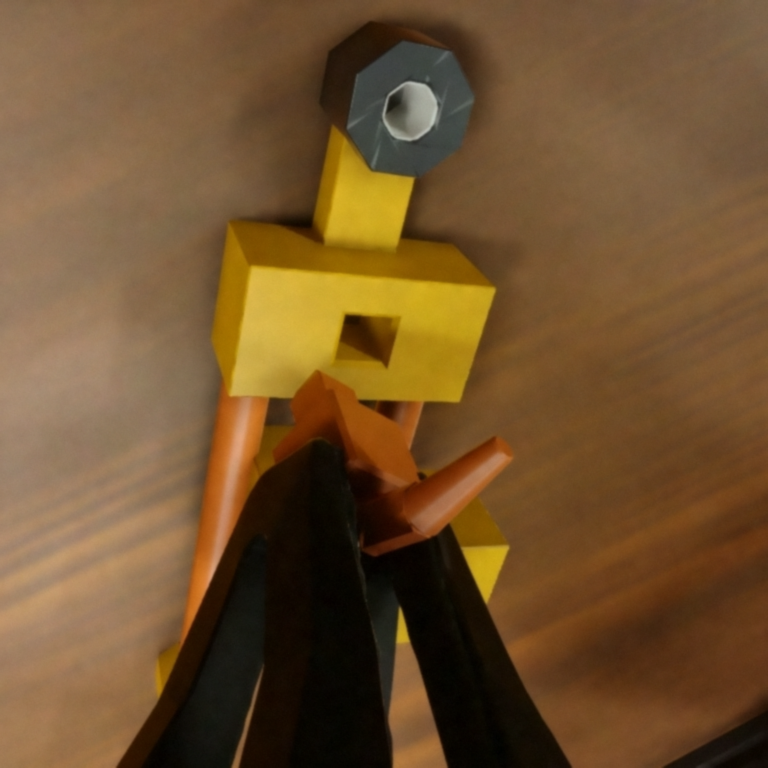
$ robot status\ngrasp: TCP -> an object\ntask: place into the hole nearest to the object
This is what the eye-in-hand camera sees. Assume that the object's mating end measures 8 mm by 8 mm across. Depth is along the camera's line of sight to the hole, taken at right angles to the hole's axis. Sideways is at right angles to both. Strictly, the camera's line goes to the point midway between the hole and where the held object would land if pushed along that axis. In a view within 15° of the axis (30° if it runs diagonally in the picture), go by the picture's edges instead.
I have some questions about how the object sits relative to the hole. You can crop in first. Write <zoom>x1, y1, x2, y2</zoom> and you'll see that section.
<zoom>180, 230, 460, 510</zoom>
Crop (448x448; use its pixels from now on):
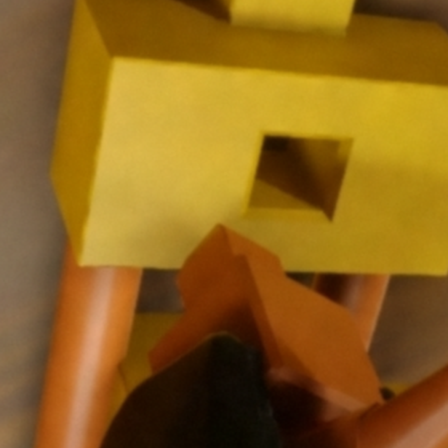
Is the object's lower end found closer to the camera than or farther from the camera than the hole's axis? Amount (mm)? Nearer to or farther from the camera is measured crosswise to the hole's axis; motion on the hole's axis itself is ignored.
farther, 1 mm
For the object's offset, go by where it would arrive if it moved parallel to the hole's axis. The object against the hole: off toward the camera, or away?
away
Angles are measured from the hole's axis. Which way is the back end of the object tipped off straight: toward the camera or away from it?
The back end is tipped away from the camera.
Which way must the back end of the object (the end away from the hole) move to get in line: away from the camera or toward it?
Toward it
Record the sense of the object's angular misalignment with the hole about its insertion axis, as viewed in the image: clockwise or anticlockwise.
clockwise
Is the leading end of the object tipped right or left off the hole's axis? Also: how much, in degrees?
right, 5 degrees
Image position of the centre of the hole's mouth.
(296, 178)
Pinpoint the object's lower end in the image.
(222, 251)
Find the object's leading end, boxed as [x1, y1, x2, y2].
[177, 215, 266, 285]
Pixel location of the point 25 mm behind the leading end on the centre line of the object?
(276, 415)
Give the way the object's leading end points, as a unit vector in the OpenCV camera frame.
[-0.26, -0.60, 0.76]
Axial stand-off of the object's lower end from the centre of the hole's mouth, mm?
4 mm
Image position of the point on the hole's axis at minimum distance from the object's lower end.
(306, 194)
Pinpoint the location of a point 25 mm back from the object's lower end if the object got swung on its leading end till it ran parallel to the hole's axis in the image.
(291, 396)
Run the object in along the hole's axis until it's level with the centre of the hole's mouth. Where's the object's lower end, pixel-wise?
(213, 233)
